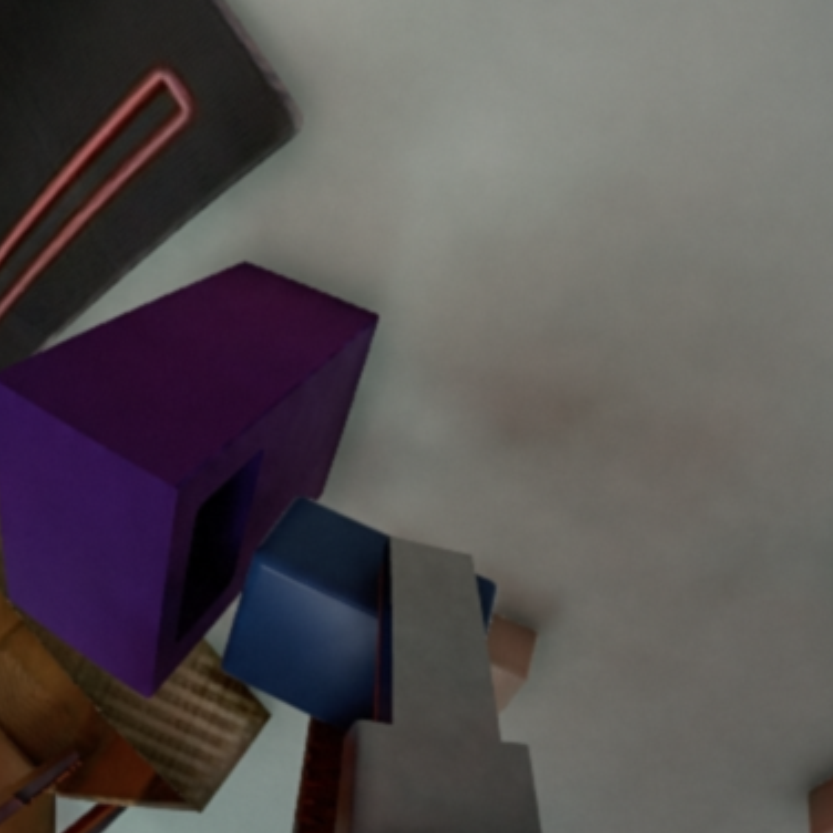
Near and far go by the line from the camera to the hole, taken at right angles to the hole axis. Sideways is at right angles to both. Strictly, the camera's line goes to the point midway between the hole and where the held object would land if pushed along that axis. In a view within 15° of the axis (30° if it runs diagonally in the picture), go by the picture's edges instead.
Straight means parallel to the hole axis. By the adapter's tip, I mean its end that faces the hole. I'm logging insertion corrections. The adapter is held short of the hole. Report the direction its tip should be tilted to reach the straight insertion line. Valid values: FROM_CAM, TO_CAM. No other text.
FROM_CAM
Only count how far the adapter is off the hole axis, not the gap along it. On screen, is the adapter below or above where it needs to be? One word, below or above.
below
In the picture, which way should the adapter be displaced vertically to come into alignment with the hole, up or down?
Up
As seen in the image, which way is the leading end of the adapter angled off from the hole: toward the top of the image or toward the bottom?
bottom
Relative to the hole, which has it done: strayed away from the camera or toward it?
away
